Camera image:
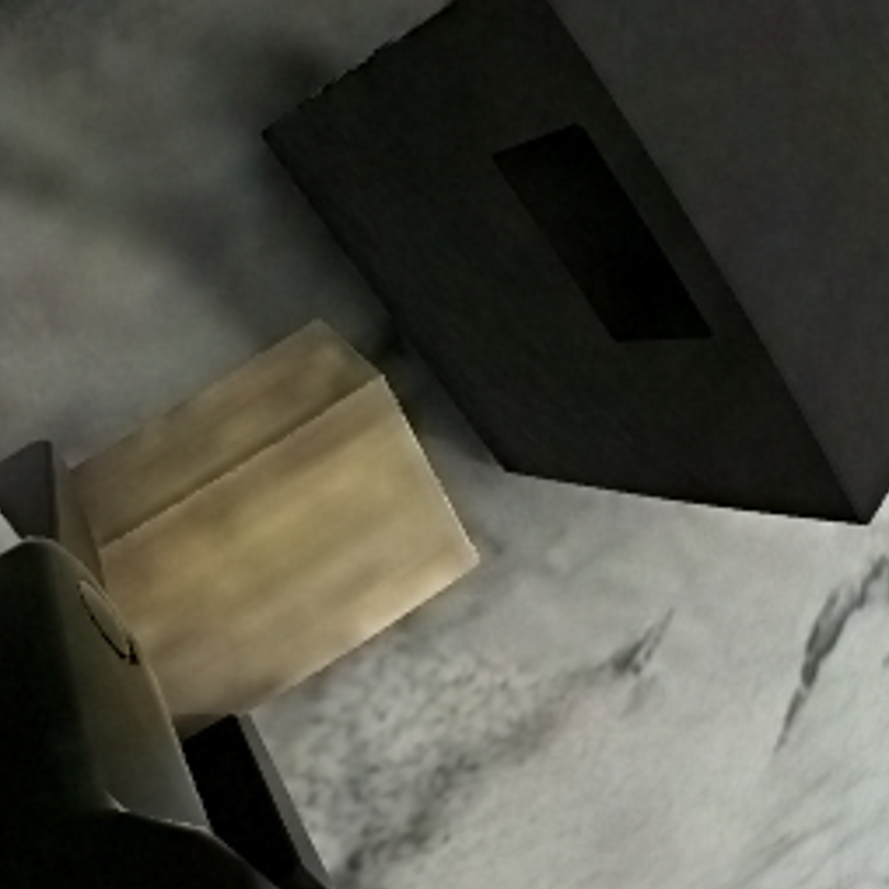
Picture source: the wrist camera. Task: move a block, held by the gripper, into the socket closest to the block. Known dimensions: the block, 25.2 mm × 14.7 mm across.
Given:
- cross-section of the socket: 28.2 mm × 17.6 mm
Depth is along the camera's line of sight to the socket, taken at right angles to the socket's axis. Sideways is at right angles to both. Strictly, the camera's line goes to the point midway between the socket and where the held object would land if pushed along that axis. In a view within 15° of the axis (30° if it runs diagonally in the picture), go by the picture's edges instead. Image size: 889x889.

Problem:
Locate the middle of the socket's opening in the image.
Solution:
x=599, y=243
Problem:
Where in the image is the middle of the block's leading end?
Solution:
x=401, y=442
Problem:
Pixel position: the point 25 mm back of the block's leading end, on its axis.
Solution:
x=178, y=583
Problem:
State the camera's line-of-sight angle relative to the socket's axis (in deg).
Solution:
57°
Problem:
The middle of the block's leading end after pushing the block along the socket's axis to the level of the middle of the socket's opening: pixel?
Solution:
x=607, y=239
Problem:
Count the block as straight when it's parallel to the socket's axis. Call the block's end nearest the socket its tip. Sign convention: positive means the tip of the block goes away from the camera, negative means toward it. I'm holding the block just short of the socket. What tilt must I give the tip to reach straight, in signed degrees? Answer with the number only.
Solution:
8
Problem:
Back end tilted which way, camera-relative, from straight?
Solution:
Away from the camera.
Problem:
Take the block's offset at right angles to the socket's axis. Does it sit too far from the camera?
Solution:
No.
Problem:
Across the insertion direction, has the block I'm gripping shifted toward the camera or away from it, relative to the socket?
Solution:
It has shifted toward the camera.
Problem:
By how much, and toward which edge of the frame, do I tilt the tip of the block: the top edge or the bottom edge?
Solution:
9° toward the top edge
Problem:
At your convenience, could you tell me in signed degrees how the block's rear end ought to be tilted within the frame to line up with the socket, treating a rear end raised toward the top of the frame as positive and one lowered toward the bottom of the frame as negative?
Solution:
-9°
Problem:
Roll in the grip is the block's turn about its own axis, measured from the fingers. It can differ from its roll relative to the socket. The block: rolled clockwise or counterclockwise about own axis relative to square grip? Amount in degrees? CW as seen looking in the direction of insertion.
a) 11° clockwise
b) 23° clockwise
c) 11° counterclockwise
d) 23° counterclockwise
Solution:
a
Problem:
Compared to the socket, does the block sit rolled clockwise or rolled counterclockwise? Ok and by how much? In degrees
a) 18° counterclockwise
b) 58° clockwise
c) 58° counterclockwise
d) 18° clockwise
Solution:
d
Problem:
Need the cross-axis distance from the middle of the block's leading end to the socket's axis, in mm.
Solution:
2 mm
